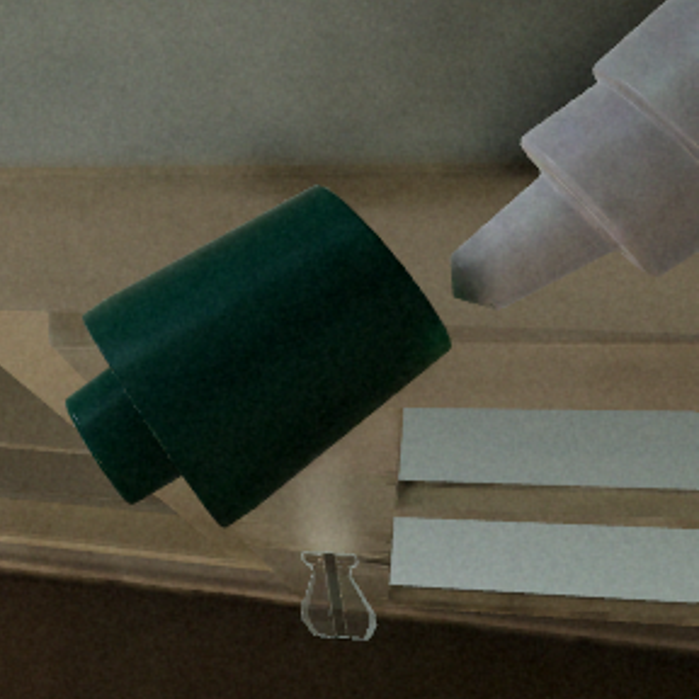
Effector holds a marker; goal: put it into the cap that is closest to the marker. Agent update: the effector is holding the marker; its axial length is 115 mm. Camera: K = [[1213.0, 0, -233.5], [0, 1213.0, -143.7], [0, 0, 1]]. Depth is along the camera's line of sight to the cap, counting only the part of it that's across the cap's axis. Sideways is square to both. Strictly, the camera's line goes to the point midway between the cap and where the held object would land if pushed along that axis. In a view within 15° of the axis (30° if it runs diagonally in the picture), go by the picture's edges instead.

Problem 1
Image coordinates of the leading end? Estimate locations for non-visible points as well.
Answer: (452, 297)

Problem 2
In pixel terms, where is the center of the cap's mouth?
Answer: (381, 263)

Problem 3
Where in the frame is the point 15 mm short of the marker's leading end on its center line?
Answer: (615, 186)

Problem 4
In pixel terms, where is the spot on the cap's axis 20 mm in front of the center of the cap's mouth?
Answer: (589, 126)

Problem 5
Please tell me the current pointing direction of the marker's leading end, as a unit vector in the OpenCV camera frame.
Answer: [-0.72, 0.66, 0.22]

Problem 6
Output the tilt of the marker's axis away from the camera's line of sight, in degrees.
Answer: 87°

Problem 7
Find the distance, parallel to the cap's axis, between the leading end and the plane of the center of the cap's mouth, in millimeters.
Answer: 2.9 mm

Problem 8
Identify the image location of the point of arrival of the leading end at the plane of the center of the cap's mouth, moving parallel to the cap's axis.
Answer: (422, 317)

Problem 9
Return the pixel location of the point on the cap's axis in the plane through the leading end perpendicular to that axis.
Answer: (411, 243)

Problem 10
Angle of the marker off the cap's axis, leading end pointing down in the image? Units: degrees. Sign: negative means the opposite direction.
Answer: 1

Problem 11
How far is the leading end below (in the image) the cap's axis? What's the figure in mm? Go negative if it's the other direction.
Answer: 4.7

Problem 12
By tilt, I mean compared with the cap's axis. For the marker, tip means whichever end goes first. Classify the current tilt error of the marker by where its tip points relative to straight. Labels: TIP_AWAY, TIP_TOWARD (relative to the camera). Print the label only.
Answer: TIP_AWAY

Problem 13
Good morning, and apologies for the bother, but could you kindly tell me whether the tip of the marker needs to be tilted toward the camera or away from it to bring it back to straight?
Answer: Toward

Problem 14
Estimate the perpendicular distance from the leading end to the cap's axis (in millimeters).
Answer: 4.9 mm
